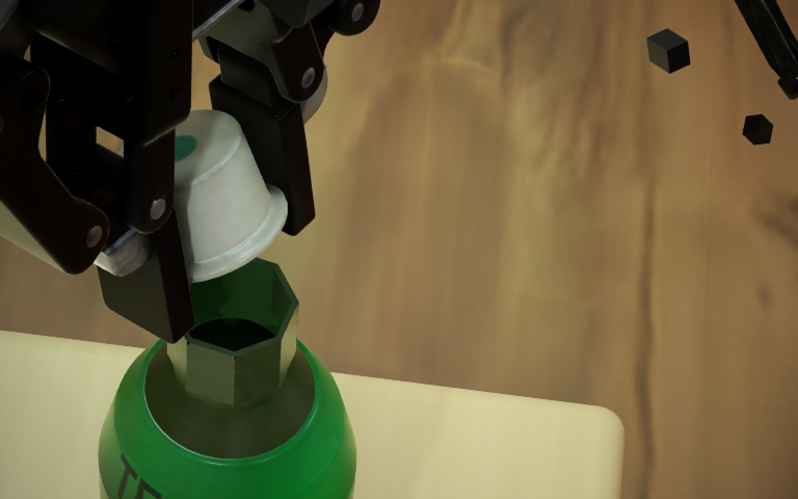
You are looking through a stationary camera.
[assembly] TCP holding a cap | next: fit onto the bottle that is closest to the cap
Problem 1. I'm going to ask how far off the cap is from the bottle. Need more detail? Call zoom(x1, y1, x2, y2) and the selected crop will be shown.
zoom(50, 100, 370, 420)
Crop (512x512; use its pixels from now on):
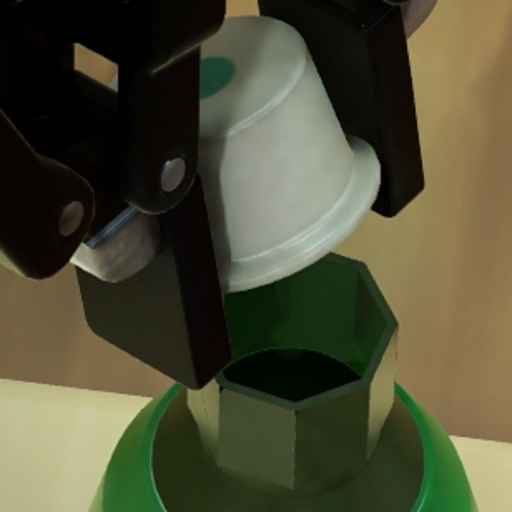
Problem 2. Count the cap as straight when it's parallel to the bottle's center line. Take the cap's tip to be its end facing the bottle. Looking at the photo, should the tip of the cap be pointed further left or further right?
It should be pointed further left.
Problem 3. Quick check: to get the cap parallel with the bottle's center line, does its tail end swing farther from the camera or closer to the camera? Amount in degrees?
closer, 18.0°
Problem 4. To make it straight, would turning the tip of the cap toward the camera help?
No
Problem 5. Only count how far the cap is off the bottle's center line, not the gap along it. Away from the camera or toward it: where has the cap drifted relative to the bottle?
Away from it
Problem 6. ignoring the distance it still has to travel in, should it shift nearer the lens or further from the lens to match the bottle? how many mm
nearer the lens, 10 mm
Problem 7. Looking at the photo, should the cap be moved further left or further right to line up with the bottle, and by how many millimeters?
Further right, 5 mm
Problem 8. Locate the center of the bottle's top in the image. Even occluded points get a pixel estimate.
[293, 324]
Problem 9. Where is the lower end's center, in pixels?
[259, 212]
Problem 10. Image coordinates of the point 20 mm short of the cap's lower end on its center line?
[208, 99]
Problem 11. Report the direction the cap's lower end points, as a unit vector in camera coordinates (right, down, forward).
[0.31, 0.76, 0.57]
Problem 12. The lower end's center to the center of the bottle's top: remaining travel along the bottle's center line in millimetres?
12 mm
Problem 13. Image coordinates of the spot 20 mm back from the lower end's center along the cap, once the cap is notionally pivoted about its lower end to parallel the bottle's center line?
[260, 124]
